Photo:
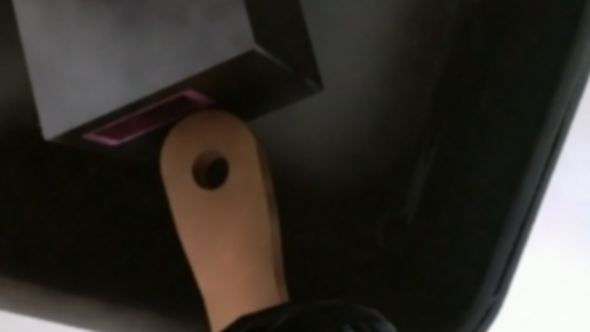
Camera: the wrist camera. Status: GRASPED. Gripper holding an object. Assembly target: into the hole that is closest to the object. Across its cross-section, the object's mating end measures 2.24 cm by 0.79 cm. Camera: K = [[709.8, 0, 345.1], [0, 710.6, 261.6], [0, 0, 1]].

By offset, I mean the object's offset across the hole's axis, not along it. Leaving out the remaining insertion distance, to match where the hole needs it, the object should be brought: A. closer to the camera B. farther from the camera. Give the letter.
A
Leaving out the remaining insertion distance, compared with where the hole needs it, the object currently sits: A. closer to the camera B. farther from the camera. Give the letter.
B
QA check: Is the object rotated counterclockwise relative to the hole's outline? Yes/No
No
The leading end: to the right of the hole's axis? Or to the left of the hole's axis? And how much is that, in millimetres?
right, 11.4 mm
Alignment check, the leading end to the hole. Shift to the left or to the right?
left
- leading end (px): (202, 116)
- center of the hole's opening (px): (149, 119)
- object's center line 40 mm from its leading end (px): (245, 289)
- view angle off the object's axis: 68.6 deg
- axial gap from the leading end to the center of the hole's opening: 1.2 mm
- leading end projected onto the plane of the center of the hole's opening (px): (201, 111)
